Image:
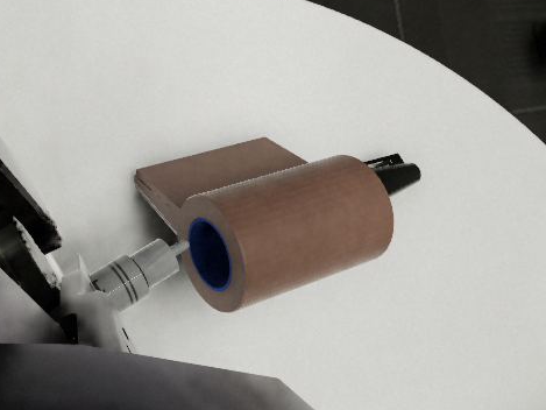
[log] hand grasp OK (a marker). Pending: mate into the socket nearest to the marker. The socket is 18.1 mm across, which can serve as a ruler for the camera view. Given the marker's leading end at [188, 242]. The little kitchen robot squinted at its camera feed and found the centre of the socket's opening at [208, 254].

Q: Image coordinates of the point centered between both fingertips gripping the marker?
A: [61, 311]
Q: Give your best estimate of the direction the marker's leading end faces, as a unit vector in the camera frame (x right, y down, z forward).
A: [0.83, -0.47, 0.30]
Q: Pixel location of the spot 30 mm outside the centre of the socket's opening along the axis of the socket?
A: [105, 288]
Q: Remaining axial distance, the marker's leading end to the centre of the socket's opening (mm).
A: 4 mm
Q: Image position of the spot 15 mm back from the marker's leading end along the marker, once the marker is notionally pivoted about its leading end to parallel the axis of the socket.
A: [138, 257]
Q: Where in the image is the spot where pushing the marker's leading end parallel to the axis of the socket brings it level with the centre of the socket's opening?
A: [201, 238]
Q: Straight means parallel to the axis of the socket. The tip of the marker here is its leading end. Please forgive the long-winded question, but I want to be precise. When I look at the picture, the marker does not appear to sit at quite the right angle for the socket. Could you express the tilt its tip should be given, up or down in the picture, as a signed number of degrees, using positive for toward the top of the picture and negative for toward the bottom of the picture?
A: -13°
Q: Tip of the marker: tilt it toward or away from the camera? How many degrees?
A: Away, 8°
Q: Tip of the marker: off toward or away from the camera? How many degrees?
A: Toward, 8°
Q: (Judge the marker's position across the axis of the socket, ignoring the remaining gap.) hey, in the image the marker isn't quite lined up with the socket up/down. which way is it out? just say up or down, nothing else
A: up
